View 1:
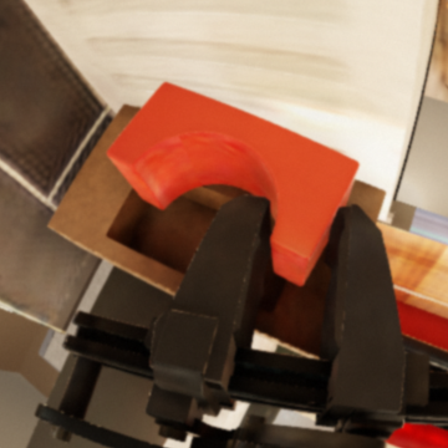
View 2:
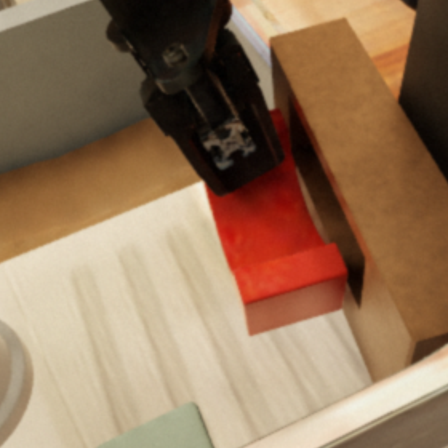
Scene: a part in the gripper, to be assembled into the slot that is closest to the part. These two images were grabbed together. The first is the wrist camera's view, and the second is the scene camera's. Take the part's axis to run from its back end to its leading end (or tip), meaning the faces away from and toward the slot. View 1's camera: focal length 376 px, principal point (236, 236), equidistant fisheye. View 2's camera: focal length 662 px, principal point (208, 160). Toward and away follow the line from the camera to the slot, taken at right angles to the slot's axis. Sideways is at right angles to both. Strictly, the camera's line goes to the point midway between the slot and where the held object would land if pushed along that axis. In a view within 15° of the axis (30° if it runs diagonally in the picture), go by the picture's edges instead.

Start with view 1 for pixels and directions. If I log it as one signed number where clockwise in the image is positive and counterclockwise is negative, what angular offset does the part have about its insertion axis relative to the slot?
6°
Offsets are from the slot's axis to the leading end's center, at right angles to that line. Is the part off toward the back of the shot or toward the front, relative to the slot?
Toward the back
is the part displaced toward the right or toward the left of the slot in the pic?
toward the right
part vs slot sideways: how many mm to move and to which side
14 mm, left
